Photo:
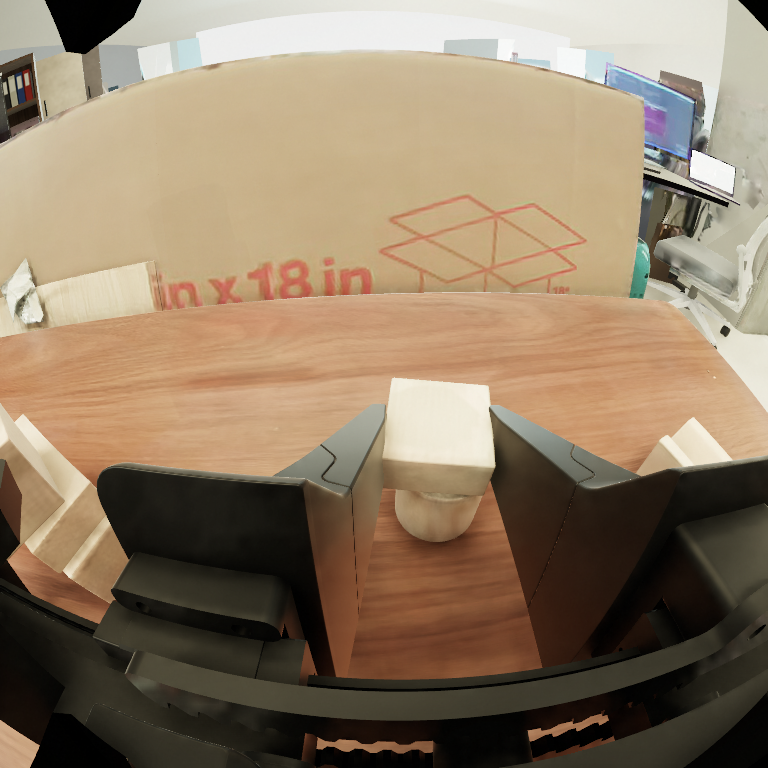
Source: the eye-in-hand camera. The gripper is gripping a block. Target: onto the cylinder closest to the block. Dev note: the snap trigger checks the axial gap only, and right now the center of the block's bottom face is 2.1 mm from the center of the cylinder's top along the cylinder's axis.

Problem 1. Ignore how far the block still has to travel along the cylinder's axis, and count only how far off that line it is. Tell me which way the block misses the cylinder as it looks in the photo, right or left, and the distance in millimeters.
Left, 3.7 millimeters
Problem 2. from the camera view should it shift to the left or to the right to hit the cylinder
to the right
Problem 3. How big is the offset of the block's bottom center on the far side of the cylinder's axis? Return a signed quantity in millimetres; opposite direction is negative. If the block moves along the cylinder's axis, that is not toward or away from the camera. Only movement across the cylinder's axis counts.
+0.3
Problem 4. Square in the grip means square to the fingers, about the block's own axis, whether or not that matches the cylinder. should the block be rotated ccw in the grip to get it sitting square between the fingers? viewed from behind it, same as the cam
yes
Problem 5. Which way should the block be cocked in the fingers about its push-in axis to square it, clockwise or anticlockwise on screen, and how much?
anticlockwise, 5.5°
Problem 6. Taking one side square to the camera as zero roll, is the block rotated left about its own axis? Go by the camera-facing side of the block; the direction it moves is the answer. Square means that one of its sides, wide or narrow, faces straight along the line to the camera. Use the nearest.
no
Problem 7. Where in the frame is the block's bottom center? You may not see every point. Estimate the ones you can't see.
[434, 450]
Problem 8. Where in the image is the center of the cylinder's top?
[445, 458]
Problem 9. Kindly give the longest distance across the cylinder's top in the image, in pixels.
96
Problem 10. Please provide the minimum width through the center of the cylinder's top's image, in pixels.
76
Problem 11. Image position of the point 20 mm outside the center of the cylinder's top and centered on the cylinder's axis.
[455, 412]
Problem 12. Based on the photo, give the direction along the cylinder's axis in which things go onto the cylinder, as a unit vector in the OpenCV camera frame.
[-0.01, 0.73, 0.68]
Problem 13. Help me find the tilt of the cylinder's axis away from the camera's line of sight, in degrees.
37.2
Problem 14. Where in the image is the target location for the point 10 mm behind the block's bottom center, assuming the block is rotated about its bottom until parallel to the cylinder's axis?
[438, 429]
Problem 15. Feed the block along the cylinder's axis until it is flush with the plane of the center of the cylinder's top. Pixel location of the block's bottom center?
[433, 455]
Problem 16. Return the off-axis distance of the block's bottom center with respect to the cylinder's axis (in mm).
3.7
